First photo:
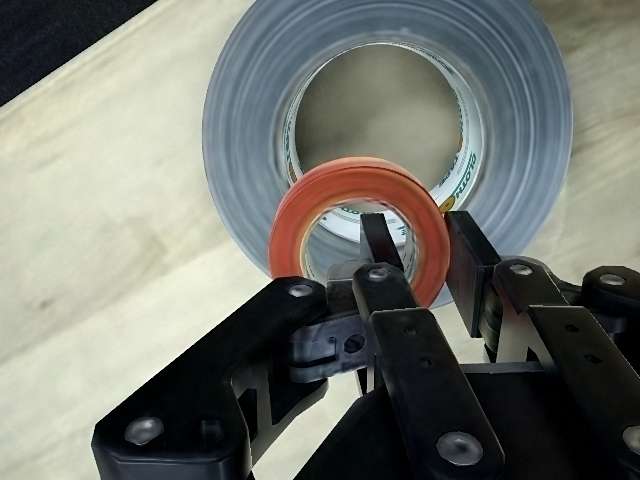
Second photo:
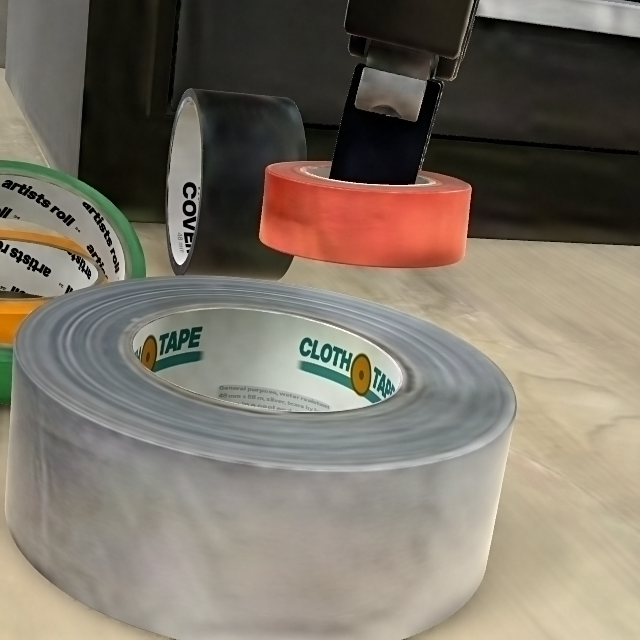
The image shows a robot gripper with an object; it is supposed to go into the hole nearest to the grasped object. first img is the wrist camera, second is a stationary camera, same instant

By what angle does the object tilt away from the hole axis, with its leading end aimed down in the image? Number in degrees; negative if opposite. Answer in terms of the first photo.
4
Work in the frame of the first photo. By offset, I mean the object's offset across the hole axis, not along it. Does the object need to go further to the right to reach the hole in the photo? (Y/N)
Y
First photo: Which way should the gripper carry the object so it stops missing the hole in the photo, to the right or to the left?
It should carry it to the right.
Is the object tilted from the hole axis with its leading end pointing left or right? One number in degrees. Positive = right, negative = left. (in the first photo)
-4
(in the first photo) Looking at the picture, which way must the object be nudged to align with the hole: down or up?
Up
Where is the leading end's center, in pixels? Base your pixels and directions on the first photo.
(356, 238)
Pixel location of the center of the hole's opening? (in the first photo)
(381, 148)
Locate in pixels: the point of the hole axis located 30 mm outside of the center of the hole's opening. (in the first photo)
(385, 166)
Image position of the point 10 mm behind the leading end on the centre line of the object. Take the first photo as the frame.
(358, 247)
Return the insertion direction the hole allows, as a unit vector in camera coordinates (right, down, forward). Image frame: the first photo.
[0.06, -0.34, 0.94]
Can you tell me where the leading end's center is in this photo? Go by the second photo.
(361, 246)
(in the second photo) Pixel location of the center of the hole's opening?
(267, 355)
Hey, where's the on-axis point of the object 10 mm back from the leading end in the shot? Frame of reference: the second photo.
(364, 208)
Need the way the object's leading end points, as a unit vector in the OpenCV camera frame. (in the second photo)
[-0.09, 0.97, 0.25]
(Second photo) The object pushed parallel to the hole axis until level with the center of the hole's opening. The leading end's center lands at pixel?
(339, 382)
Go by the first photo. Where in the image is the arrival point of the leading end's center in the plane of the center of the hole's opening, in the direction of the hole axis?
(356, 205)
